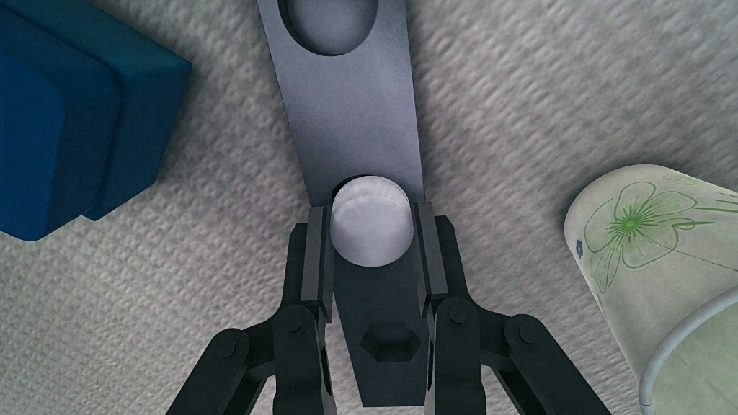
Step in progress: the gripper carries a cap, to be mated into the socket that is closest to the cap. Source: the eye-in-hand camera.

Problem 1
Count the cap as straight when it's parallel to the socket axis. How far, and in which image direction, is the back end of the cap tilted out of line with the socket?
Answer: 5° to the right
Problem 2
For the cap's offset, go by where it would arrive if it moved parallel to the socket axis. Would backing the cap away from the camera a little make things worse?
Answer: No
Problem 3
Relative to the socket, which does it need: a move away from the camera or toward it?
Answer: away
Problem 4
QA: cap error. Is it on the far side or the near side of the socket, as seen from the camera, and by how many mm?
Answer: Near side, 1 mm
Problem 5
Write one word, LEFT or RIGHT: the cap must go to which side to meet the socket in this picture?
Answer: LEFT
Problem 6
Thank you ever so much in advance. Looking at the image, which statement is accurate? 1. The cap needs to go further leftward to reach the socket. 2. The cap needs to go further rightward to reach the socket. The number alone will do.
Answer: 1
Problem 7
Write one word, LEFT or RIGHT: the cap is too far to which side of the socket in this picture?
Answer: RIGHT
